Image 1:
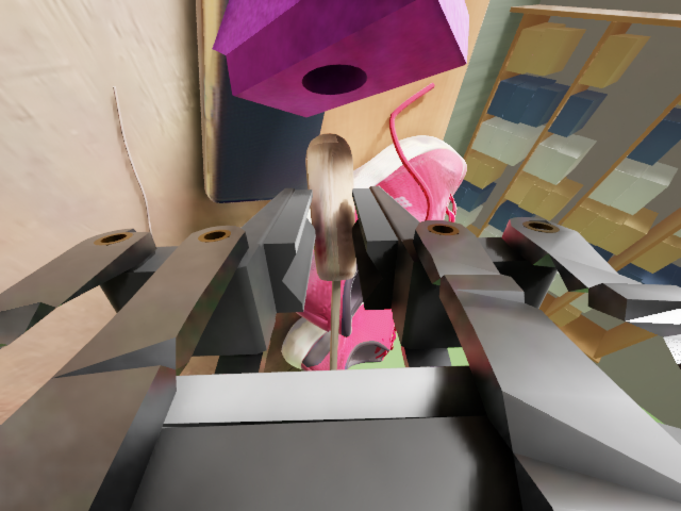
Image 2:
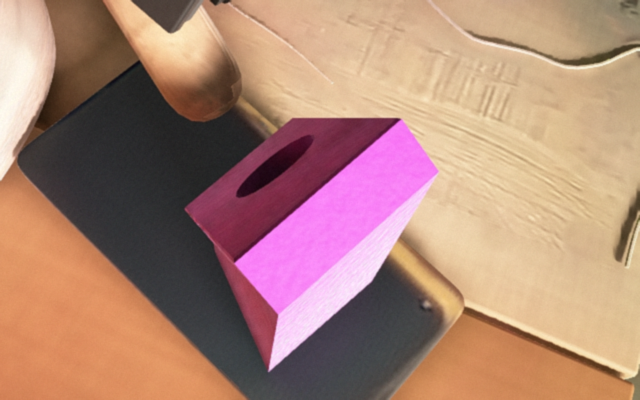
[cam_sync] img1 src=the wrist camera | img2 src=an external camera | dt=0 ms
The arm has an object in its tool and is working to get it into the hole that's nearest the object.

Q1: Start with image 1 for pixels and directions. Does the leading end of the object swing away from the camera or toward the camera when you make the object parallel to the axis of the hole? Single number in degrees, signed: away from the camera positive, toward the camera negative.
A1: -7

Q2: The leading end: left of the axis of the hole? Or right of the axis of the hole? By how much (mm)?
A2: 4.7 mm left

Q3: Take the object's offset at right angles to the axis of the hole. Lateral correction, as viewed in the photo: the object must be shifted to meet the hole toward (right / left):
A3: Right

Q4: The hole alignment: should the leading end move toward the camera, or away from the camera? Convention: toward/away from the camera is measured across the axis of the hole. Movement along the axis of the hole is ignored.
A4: Toward

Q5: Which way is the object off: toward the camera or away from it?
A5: Away from the camera, 5.3 mm.
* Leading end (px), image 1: x=327, y=136
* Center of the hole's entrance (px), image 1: x=334, y=81
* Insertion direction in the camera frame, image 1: [-0.07, -0.96, -0.25]
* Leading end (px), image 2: x=221, y=112
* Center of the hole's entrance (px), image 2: x=274, y=165
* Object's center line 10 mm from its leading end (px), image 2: x=202, y=82
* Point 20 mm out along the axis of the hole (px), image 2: x=230, y=109
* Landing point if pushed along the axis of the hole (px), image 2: x=265, y=167
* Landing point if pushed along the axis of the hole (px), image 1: x=324, y=87
